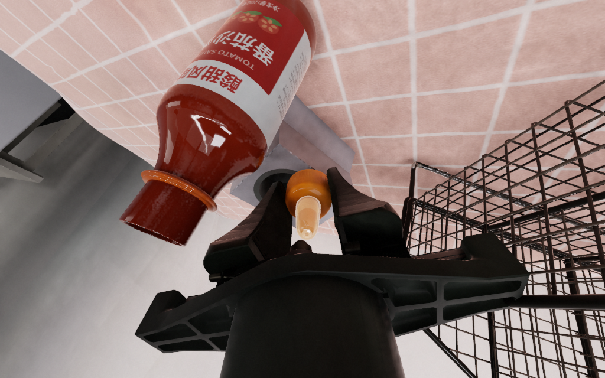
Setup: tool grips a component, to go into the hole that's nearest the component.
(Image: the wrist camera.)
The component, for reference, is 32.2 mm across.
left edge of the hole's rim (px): (259, 192)

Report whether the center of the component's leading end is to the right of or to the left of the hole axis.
right

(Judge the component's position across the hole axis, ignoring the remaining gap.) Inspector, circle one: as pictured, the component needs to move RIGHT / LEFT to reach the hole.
Left
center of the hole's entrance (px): (283, 191)
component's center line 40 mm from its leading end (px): (308, 224)
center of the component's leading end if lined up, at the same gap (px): (282, 200)

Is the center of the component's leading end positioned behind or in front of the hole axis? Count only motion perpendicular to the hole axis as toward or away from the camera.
in front
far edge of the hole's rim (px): (284, 207)
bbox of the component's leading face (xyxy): [286, 168, 331, 207]
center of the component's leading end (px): (309, 189)
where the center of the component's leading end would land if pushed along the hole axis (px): (308, 180)

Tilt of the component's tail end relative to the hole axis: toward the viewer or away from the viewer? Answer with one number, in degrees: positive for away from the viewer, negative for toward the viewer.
-14.2

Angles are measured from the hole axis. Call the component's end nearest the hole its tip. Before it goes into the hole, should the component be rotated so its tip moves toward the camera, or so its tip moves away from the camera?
It should be rotated so its tip moves toward the camera.

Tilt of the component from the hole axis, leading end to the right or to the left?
right
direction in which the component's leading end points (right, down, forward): [0.03, -0.50, 0.87]
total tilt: 14.7°
